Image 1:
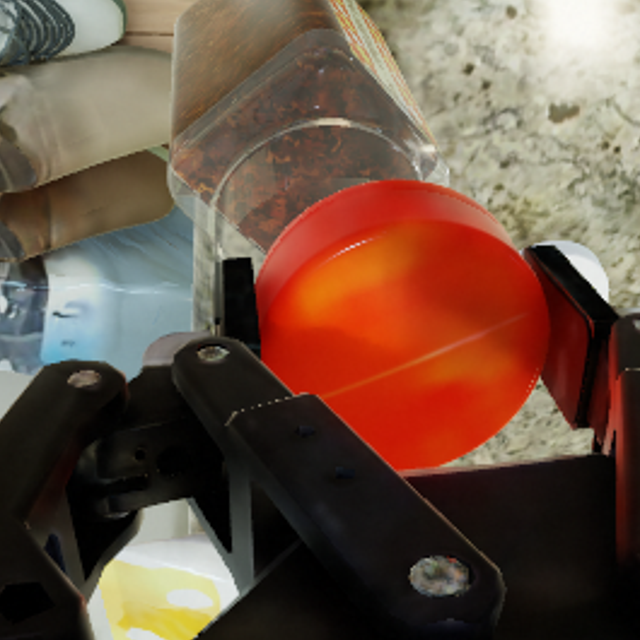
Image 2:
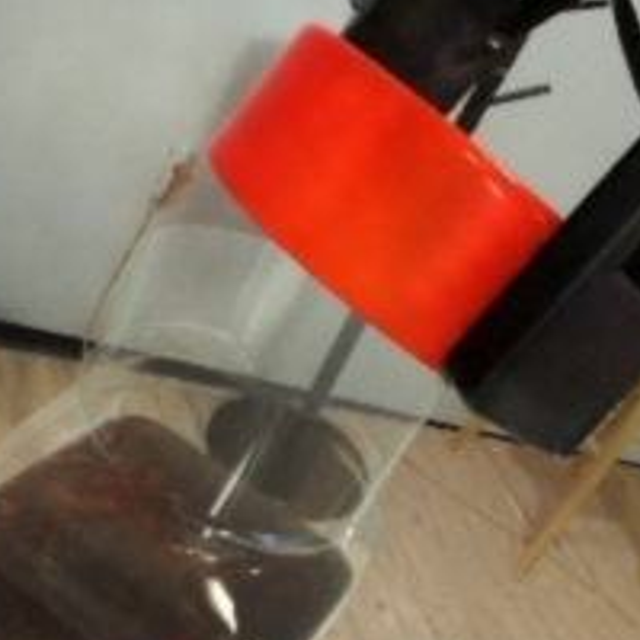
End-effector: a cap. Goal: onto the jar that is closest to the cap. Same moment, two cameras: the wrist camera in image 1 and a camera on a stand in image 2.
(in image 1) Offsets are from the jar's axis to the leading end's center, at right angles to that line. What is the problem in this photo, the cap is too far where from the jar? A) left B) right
B
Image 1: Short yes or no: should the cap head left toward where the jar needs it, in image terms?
Yes
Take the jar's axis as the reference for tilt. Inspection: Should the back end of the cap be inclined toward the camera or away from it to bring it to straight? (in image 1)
The back end should be inclined 14° away from the camera.
